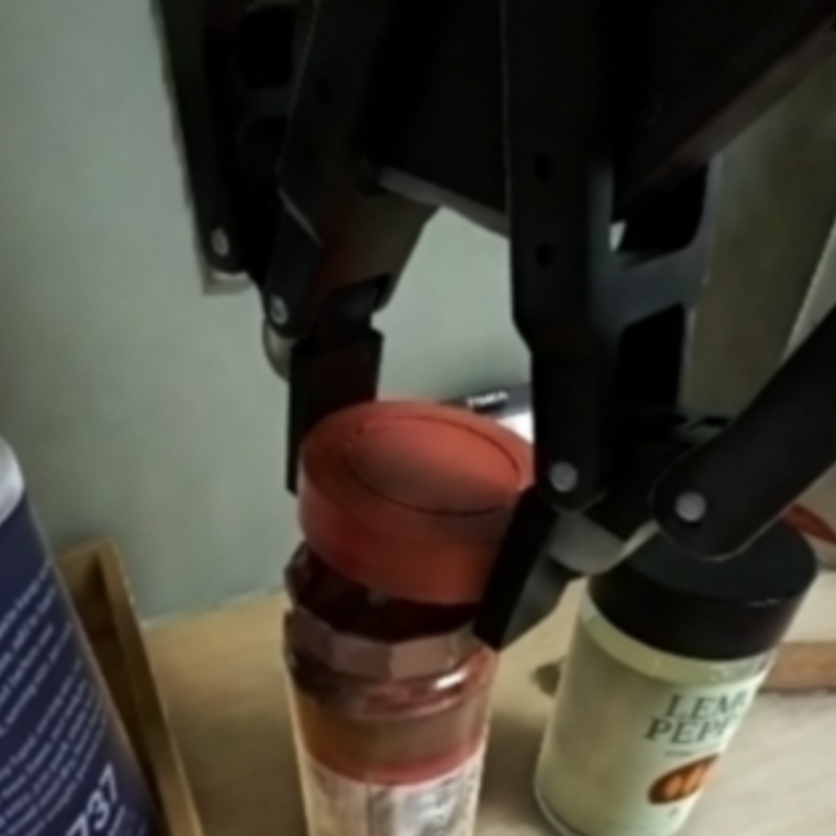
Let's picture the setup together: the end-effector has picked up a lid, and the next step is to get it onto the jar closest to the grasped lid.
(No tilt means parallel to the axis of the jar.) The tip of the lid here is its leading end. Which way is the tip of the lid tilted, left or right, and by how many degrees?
Left, 9 degrees
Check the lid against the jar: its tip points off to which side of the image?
Left
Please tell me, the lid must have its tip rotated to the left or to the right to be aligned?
To the right.
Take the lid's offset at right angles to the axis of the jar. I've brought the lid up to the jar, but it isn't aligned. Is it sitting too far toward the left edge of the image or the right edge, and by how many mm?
The right edge, 6.6 mm
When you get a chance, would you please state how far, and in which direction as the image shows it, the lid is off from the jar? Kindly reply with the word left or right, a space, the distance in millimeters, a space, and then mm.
right 6.6 mm
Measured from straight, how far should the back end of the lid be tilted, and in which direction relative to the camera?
2°, away from the camera
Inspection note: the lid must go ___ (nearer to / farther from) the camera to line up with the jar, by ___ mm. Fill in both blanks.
Nearer to, 4.3 mm
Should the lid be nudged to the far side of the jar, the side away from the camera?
No
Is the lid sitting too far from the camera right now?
Yes
